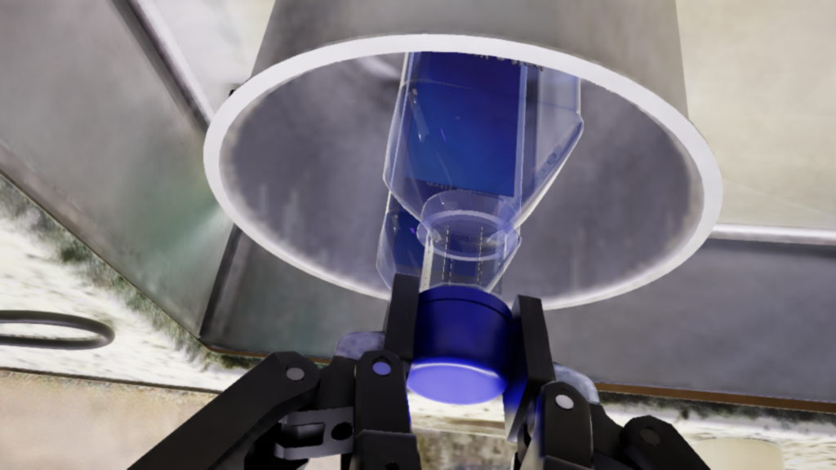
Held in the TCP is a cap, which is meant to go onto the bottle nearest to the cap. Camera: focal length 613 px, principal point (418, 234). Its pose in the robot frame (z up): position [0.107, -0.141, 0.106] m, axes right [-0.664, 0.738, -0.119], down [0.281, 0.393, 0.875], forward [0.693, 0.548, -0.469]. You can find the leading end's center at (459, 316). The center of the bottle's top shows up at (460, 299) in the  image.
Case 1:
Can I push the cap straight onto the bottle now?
Not yet. Swing the cap's rear end 10.5° further from the camera, pivoting on its leading end. Then push it straight on.
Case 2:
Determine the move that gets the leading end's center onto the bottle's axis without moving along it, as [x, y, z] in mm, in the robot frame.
[0.1, 0.2, 0.0]
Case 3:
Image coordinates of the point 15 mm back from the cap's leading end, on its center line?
(454, 361)
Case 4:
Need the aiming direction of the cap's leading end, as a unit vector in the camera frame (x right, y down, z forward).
[0.12, -0.77, 0.62]
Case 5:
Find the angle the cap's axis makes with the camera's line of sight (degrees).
58.6°
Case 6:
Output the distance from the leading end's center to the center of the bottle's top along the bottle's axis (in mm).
5 mm
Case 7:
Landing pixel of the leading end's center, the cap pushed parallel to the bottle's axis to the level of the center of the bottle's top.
(460, 299)
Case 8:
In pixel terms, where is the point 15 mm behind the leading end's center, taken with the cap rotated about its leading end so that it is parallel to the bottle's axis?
(454, 364)
